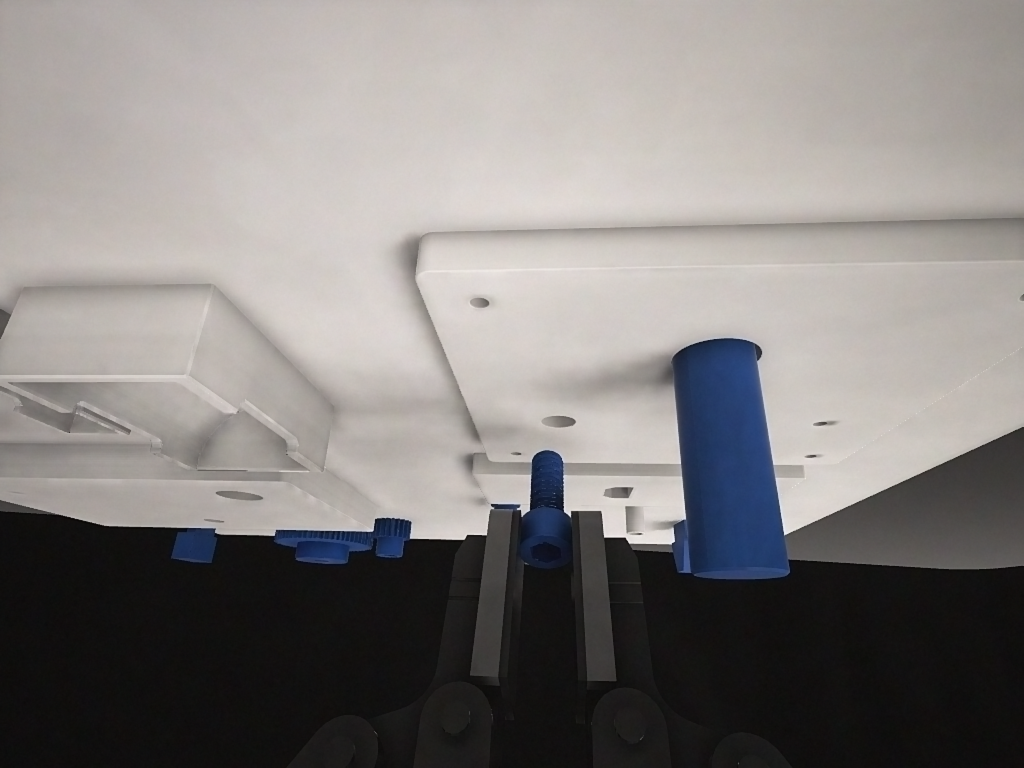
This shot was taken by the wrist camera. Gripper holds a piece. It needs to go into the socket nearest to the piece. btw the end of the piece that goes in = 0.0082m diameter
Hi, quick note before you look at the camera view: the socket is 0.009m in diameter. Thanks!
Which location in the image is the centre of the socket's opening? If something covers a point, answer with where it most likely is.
(558, 422)
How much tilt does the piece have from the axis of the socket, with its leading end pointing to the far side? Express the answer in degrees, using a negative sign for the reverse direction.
27
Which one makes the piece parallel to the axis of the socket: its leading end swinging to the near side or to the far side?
near side
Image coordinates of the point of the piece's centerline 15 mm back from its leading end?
(546, 506)
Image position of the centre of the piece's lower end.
(547, 461)
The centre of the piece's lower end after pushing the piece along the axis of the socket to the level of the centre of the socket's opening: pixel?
(547, 424)
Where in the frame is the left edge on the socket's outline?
(541, 422)
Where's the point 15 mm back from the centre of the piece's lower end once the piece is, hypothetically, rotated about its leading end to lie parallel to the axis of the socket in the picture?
(547, 518)
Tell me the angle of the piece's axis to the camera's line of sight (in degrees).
47
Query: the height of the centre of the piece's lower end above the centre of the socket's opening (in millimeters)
10.4
